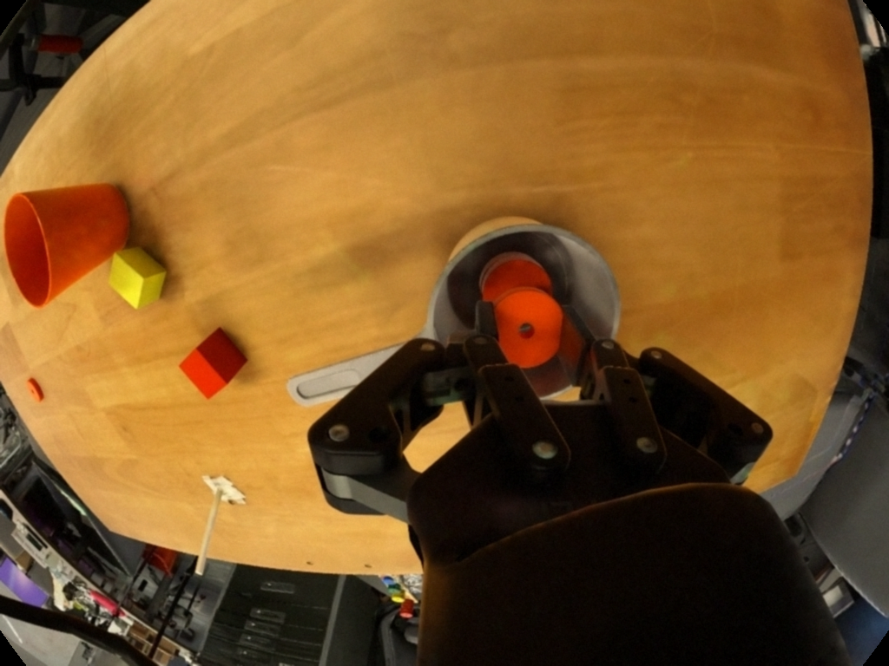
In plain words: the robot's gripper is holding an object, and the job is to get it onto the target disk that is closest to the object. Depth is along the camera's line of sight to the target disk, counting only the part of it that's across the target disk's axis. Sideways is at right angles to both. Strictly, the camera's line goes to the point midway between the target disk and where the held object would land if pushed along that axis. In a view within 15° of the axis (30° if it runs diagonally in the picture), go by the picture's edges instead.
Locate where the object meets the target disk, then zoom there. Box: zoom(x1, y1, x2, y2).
zoom(410, 200, 600, 390)
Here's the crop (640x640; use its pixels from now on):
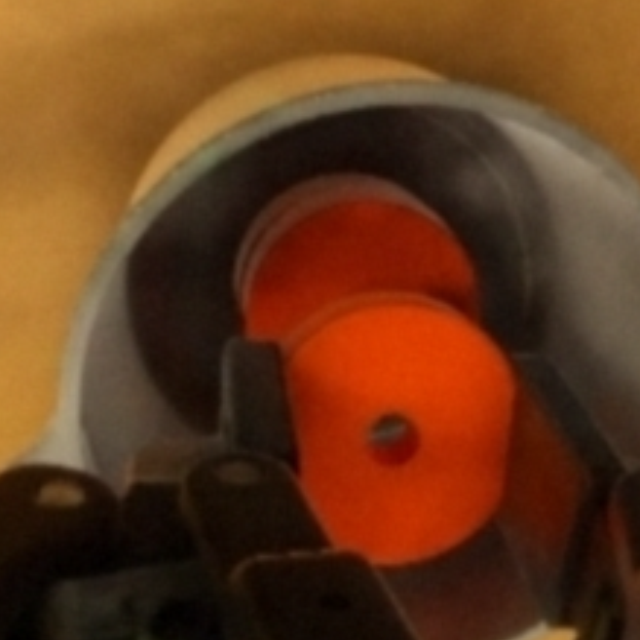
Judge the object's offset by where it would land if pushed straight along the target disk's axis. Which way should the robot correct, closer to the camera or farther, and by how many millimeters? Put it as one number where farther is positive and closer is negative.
-6.9 mm
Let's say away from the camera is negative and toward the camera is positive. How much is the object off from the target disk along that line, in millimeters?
-6.9 mm
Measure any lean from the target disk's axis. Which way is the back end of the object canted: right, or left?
It's canted right.
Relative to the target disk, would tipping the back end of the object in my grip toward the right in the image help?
No
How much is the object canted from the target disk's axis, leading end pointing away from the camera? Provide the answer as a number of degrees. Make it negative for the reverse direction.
10
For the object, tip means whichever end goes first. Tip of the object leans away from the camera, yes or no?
Yes
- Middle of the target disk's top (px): (365, 316)
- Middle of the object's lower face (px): (382, 418)
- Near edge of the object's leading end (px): (334, 300)
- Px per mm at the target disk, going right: 6.4
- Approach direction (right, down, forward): [0.03, -0.45, 0.89]
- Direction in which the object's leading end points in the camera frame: [0.02, -0.28, 0.96]
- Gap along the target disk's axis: 20.6 mm
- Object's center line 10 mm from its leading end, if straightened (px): (394, 450)
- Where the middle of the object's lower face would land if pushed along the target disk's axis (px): (361, 361)
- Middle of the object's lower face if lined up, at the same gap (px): (387, 369)
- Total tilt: 11°
